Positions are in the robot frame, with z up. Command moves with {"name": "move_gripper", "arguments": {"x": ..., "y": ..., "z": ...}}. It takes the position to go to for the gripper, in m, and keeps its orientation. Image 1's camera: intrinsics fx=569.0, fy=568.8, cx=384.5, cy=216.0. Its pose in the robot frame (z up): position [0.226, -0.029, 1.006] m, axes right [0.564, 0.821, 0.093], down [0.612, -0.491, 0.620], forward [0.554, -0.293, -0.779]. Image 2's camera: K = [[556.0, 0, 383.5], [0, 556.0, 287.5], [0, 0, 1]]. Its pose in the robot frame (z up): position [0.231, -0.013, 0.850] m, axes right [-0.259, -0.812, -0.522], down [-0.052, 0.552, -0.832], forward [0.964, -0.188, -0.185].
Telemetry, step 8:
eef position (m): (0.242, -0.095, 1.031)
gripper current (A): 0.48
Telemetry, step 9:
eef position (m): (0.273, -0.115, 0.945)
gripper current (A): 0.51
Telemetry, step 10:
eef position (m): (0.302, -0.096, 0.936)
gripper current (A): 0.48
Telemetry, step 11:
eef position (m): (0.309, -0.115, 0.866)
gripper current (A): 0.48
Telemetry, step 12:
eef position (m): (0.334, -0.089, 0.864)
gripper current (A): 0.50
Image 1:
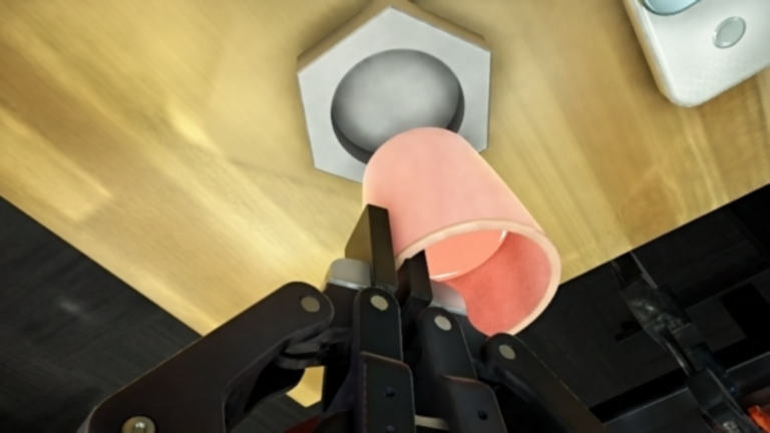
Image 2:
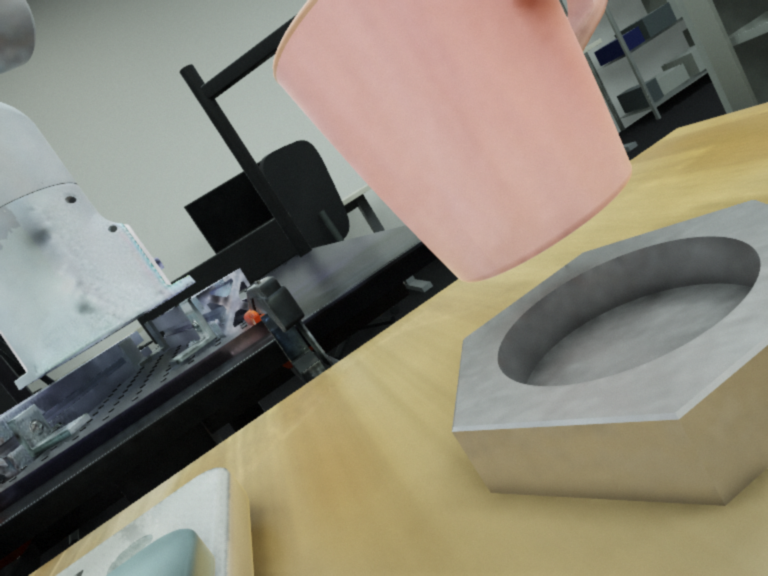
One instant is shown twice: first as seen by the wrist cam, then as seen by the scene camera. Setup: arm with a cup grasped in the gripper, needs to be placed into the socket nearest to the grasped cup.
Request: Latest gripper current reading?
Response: 0.50 A
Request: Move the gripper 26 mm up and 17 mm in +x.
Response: {"name": "move_gripper", "arguments": {"x": 0.351, "y": -0.089, "z": 0.890}}
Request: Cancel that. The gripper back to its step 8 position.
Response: {"name": "move_gripper", "arguments": {"x": 0.242, "y": -0.095, "z": 1.031}}
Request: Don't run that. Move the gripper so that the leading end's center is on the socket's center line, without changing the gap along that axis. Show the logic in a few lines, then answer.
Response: Now at (0.334, -0.089, 0.864)
Move by (-0.020, 0.005, 0.000)
x: 0.334 - 0.020 = 0.314
y: -0.089 + 0.005 = -0.084
z: 0.864 + 0.000 = 0.864
=> {"name": "move_gripper", "arguments": {"x": 0.314, "y": -0.084, "z": 0.864}}
